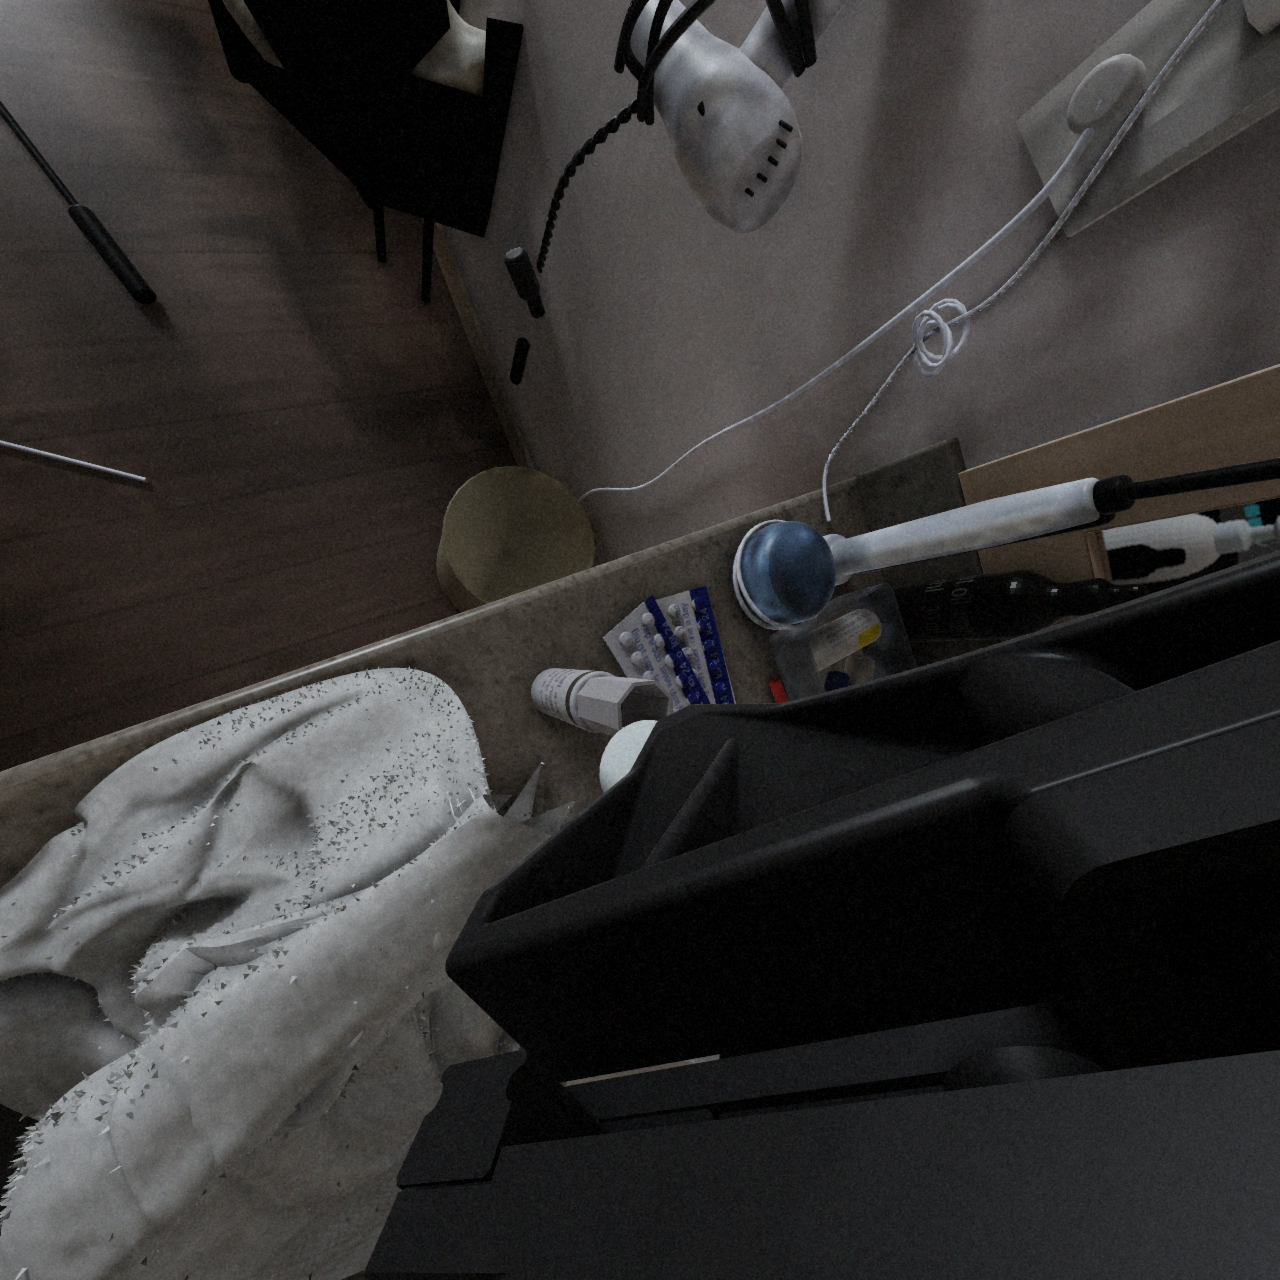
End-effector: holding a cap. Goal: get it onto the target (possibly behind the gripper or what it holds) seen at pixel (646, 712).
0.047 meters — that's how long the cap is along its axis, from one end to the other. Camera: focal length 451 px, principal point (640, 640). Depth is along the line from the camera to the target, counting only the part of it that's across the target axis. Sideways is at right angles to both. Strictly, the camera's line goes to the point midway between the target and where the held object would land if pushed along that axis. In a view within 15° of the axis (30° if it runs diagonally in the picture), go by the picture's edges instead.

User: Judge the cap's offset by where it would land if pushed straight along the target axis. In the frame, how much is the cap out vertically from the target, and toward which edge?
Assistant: 17.5 mm, toward the bottom edge
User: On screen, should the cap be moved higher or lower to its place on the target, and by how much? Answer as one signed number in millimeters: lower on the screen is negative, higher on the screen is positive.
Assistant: +17.5 mm
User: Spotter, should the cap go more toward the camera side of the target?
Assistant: No
